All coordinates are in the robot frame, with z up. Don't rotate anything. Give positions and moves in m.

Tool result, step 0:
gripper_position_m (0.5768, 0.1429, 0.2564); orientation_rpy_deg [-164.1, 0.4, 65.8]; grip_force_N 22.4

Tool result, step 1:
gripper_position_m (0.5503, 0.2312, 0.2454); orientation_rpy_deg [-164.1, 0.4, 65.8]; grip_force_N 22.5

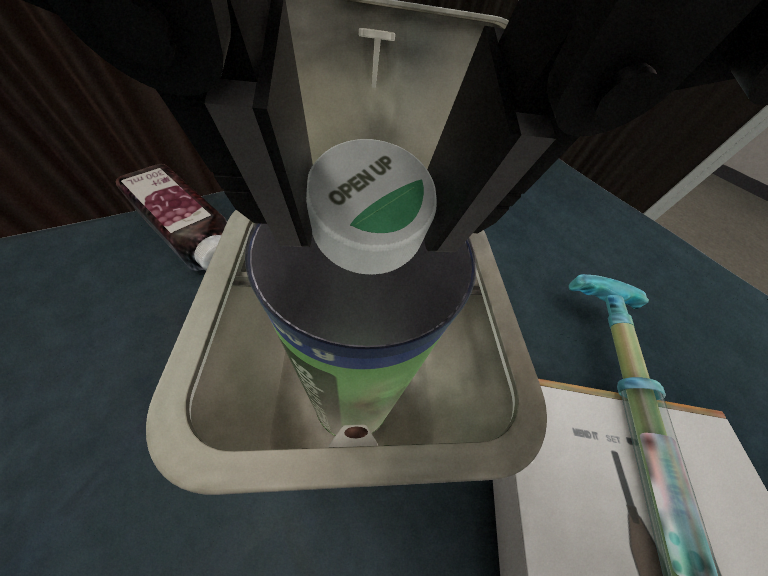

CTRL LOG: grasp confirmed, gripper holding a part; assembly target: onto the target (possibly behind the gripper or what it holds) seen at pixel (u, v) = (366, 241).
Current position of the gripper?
(0.5503, 0.2312, 0.2454)

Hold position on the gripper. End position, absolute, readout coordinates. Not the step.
(0.5503, 0.2312, 0.2454)

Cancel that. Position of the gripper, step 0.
(0.5768, 0.1429, 0.2564)

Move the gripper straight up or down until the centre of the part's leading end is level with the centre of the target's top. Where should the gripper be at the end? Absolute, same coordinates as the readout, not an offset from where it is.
(0.5503, 0.2312, 0.2380)
